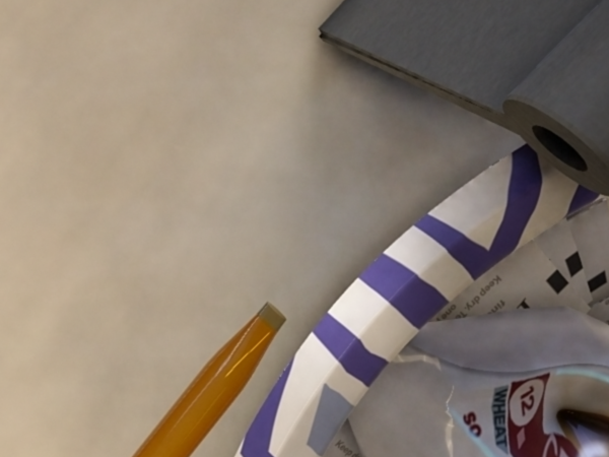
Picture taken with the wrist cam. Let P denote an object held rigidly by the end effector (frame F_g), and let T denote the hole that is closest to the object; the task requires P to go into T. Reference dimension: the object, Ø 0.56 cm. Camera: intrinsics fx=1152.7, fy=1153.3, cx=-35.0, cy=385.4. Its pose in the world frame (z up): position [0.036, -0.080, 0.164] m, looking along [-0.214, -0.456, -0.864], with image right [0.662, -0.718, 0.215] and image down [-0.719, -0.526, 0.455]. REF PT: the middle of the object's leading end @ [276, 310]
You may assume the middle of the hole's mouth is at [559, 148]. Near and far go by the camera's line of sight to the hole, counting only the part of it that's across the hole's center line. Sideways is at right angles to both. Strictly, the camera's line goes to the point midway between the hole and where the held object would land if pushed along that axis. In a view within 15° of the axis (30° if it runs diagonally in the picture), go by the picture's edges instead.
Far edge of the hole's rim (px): [552, 153]
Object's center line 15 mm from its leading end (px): [200, 406]
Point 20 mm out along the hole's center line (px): [428, 277]
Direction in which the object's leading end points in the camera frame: [0.62, -0.78, 0.00]
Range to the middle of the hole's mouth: 15.1 cm
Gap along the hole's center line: 34.6 mm
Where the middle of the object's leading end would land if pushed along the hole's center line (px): [490, 93]
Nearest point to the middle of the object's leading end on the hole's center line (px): [338, 367]

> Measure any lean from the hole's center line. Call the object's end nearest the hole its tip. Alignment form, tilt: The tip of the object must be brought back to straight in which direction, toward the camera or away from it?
The tip must be brought back 11° toward the camera.

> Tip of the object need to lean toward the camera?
Yes

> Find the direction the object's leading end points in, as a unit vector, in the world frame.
[0.98, -0.04, -0.22]

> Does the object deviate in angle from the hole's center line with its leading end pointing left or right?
Left

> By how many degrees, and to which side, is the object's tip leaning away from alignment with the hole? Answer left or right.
6 degrees, left

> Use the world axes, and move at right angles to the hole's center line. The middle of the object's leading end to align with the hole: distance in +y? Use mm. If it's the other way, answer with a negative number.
-7.3

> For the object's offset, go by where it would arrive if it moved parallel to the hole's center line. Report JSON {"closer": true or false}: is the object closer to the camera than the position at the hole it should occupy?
{"closer": false}

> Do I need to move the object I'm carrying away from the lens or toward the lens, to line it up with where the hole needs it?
I need to move it toward the lens.

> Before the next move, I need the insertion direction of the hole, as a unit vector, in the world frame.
[1.00, 0.00, 0.00]
